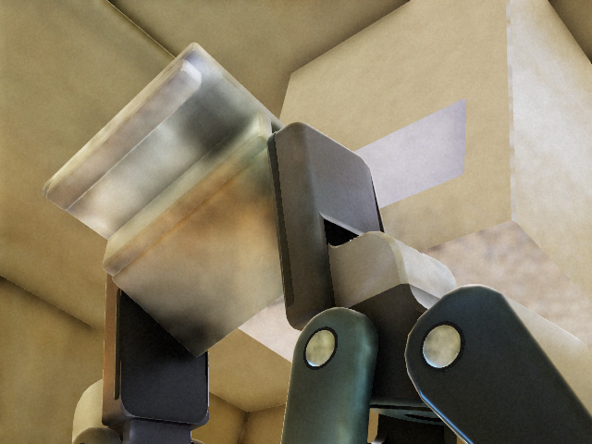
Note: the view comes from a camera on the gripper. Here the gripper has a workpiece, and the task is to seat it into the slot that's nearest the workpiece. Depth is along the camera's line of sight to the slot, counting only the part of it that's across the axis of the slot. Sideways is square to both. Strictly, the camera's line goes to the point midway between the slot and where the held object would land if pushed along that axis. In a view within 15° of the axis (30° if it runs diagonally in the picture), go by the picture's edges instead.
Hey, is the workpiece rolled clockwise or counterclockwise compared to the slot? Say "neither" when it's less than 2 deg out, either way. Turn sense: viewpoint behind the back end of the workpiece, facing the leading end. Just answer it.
Counterclockwise
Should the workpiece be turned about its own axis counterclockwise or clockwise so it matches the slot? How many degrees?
21 deg clockwise
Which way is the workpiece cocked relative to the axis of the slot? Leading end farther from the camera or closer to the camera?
Closer
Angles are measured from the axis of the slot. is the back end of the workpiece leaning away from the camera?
yes
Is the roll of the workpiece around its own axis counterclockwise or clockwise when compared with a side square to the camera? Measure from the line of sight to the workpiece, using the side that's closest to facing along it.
Clockwise
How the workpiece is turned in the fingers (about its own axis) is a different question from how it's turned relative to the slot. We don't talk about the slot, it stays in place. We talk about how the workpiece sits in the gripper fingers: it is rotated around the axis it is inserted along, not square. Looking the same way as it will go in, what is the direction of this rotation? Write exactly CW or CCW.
CCW
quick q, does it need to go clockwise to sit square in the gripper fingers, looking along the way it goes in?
yes
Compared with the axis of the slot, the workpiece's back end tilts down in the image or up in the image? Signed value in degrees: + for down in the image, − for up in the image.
-1
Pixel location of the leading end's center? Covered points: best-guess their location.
(273, 271)
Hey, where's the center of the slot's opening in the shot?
(373, 174)
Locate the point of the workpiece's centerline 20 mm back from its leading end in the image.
(201, 215)
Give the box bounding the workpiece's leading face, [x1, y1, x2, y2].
[198, 183, 362, 360]
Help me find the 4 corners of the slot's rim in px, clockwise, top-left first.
(304, 175), (466, 97), (464, 174), (290, 245)
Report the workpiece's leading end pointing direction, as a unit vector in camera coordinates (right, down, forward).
[0.67, 0.57, 0.48]
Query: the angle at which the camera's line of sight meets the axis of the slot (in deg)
57
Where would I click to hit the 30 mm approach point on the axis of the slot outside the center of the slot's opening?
(277, 84)
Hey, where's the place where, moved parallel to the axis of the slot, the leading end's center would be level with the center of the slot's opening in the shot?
(293, 286)
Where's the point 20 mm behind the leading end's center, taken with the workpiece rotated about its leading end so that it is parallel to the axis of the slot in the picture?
(200, 218)
